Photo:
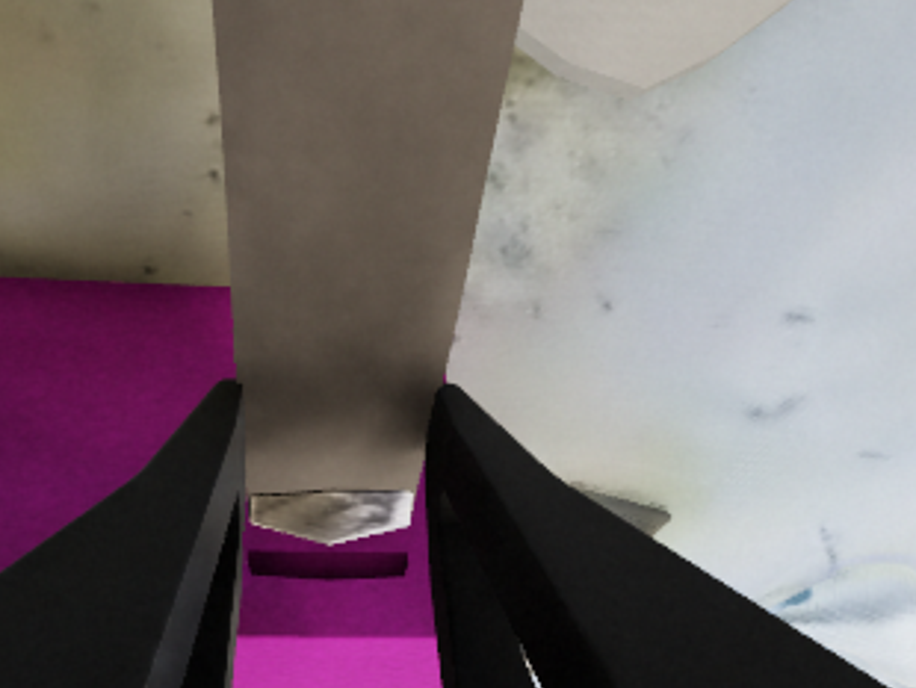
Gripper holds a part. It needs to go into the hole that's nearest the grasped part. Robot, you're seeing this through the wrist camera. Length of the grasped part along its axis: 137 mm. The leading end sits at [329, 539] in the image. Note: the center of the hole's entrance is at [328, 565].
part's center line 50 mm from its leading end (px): [343, 349]
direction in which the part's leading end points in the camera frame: [-0.09, 0.51, 0.86]
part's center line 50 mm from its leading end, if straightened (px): [352, 332]
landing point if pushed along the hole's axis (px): [324, 579]

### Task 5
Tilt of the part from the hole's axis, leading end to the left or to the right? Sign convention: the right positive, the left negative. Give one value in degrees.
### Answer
1

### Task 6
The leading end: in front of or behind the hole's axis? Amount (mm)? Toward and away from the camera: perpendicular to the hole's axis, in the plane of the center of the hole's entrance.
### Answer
in front, 3 mm

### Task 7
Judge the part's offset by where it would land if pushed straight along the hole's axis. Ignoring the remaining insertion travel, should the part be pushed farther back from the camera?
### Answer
Yes.

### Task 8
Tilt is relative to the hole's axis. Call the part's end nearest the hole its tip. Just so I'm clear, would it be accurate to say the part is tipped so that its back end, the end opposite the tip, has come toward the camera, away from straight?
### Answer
Yes

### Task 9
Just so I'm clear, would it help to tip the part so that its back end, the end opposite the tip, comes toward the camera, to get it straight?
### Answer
No

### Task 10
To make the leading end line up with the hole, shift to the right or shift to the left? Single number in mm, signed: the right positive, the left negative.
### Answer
0

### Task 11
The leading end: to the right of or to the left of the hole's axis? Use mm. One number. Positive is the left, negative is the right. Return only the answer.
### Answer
0
